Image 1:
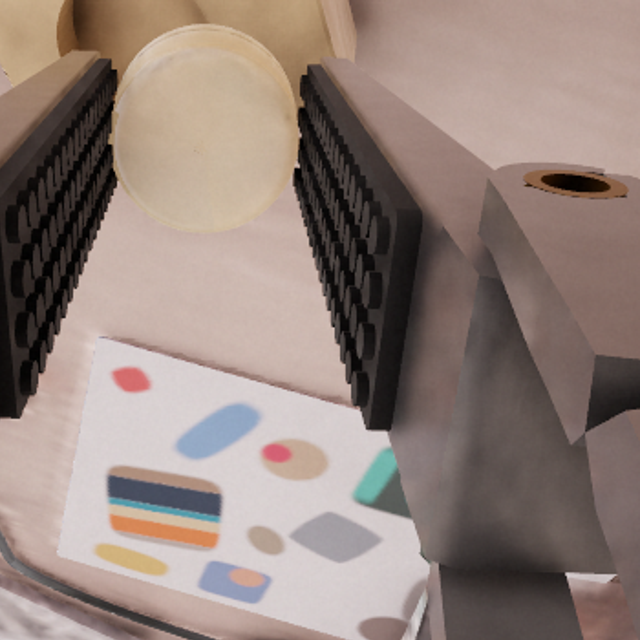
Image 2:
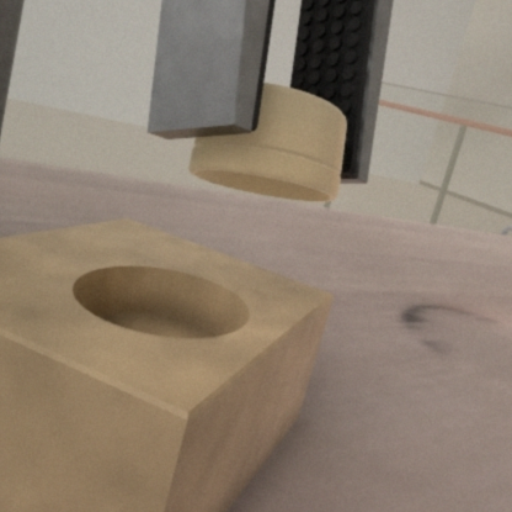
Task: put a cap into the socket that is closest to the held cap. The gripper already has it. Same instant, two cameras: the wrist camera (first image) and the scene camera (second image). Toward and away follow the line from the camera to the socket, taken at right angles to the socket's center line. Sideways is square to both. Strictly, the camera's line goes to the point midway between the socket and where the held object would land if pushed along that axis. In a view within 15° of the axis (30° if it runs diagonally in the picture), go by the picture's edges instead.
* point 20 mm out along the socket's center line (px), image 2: [191, 192]
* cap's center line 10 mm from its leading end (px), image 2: [272, 138]
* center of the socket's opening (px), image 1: [134, 49]
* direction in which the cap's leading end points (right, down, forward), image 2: [-0.16, 0.98, -0.11]
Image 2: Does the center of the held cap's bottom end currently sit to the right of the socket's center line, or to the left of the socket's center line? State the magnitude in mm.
12.7 mm right
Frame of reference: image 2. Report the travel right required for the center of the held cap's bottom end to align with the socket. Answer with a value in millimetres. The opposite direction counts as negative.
-12.7
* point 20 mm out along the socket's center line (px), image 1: [107, 100]
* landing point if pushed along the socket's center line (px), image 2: [236, 289]
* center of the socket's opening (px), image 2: [166, 297]
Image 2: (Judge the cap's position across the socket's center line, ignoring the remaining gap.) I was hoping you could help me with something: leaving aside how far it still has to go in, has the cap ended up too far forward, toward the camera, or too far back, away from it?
back
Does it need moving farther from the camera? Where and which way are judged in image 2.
No.
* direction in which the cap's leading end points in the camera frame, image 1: [0.02, -0.50, 0.87]
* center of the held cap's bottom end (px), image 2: [263, 186]
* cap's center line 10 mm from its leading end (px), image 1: [203, 134]
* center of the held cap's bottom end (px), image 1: [204, 117]
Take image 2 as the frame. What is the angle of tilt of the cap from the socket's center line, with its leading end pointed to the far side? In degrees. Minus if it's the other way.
-17
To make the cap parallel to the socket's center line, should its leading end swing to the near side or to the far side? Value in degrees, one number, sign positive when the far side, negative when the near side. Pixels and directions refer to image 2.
+17
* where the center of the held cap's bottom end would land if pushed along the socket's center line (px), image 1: [225, 57]
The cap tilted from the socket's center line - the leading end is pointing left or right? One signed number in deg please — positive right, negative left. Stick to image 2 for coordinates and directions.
+3
